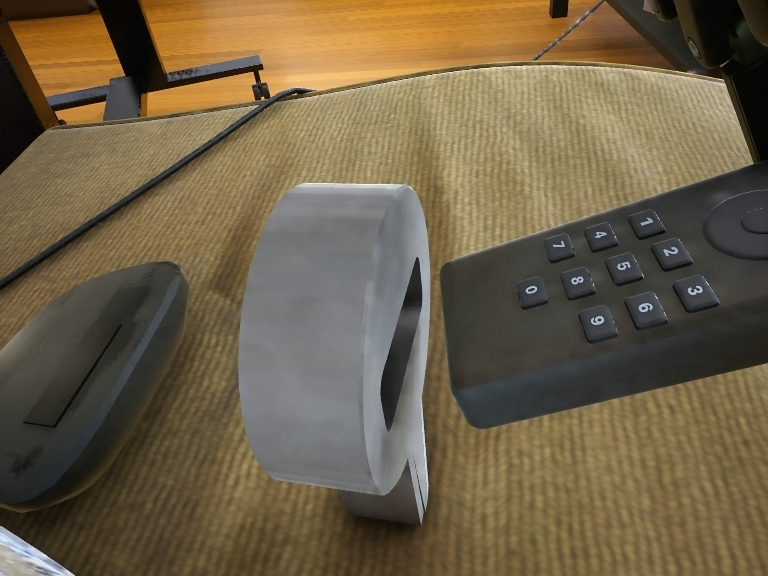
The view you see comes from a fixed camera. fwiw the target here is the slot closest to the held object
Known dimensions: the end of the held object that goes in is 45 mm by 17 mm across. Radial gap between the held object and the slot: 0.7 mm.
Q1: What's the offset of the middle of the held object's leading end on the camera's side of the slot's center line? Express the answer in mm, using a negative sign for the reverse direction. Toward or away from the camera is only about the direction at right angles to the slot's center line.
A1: 0

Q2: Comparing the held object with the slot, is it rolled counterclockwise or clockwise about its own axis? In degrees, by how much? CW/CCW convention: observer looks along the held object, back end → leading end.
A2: counterclockwise, 2°

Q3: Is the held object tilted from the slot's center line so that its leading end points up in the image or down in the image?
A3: down

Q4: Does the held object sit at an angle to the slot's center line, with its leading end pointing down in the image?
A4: yes

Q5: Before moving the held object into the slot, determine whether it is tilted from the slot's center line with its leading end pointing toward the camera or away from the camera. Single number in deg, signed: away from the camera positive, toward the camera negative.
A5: 4

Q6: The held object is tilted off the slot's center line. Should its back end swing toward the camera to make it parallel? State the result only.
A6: no
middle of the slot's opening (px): [404, 337]
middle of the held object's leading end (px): [451, 341]
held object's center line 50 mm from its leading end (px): [669, 281]
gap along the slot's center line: 11 mm
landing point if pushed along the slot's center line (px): [404, 338]
